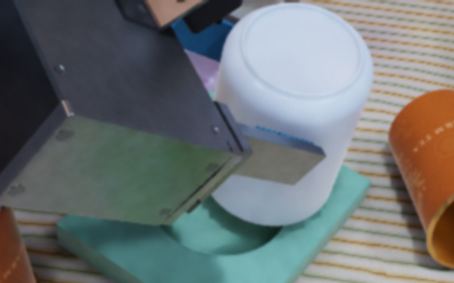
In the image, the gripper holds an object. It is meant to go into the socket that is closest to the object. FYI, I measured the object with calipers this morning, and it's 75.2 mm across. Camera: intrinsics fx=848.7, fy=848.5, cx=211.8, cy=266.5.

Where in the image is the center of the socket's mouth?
[219, 200]
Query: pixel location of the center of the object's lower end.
[267, 170]
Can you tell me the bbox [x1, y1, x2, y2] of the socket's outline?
[150, 150, 287, 255]
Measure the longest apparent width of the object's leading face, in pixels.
133
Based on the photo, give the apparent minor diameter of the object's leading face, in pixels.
107
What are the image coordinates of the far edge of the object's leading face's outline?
[276, 119]
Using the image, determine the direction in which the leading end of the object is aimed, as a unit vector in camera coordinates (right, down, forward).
[-0.11, 0.49, 0.87]
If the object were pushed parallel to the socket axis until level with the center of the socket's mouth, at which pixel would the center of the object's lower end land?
[264, 182]
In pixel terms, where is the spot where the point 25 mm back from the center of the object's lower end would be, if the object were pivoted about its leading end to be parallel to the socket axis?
[274, 138]
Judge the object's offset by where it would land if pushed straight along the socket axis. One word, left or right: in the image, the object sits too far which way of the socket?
right
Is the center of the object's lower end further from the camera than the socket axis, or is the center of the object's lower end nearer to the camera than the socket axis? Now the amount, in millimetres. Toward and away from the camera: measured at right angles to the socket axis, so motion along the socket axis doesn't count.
19.3 mm further
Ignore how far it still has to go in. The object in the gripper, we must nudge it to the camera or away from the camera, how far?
To the camera, 19.3 mm.
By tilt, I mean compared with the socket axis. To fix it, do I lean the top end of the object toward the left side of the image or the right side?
Left side
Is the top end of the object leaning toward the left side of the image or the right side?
Right side
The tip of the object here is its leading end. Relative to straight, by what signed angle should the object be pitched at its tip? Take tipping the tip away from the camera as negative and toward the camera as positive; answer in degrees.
+6.8°
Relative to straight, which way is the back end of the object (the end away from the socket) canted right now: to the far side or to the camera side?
Camera side
